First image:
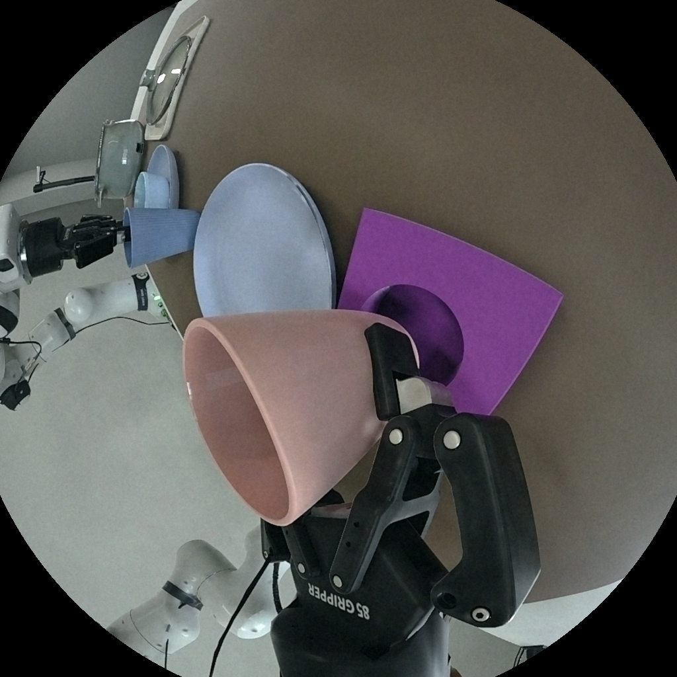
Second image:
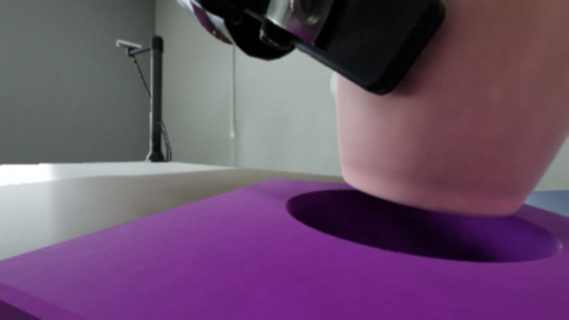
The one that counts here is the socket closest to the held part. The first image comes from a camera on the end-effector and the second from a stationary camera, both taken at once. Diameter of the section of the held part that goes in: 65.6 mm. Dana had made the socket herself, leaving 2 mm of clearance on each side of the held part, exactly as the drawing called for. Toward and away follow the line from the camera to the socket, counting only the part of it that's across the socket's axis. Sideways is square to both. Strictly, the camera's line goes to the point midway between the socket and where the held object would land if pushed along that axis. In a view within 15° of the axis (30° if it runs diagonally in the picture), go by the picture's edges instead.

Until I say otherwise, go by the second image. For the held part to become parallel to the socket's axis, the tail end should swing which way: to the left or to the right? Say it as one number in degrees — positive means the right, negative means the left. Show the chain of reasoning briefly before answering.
Leading end at [414, 190]
50 mm back along its center line: [440, 52]
If it were straight, that would be at [420, 57]
The difference has a component of 19.4 px to the right
At about 3.38 px/mm, that's 19.4 / 3.38 = 5.7 mm
Its tail end leans asin(5.7 / 50) = 7° that way, so its leading end points to the left
So: -7
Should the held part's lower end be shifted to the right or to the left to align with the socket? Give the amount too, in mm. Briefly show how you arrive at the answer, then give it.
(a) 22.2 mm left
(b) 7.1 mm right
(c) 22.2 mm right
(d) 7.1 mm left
Leading end at [414, 190], socket at [390, 208]
Gap along the axis ≈ 4.3 mm
Pushed straight in, it lands at [413, 201]
Its miss has a component of 23.0 px to the right
Scale that way ≈ 3.22 px/mm
Offset = 23.0 / 3.22 = 7.1 mm
So: d
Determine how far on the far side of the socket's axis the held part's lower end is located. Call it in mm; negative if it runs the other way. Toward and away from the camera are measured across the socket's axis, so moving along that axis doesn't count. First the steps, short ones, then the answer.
The second image: leading end at [414, 190], socket at [390, 208]
The first image: leading end at [379, 358], socket at [405, 344]
Let g be the gap along the axis, d the offset away from the second image's camera, and s the offset to the right in the second image
s ≈ 7.2 mm
In the second image it looks 7.8 mm out along the axis: 0.97 g + 0.22 d - 0.01 s = 7.8
In the first image it looks 17.6 mm out along the axis: 0.5 g + 0.85 d + 0.19 s = 17.6
Solving: g = 4.4 mm, d = 16.5 mm
So: +16.5
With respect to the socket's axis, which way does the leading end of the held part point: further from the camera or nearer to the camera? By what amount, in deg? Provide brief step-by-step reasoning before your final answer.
Leading end at [414, 190]
50 mm back along its center line: [440, 52]
If it were straight, that would be at [420, 57]
The difference has a component of 3.0 px nearer to the camera
At about 1.15 px/mm, that's 3.0 / 1.15 = 2.6 mm
Its tail end leans asin(2.6 / 50) = 3° that way, so its leading end points further from the camera
So: Further, 3°
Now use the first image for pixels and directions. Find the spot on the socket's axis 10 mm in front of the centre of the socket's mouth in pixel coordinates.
[398, 350]
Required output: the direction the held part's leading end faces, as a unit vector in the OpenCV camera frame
[0.65, -0.19, 0.74]
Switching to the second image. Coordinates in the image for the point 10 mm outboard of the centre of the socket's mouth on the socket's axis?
[391, 178]
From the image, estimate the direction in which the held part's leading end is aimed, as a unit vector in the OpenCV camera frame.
[-0.09, 0.99, 0.14]
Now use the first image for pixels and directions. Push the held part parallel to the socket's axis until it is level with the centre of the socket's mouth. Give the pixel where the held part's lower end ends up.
[382, 356]
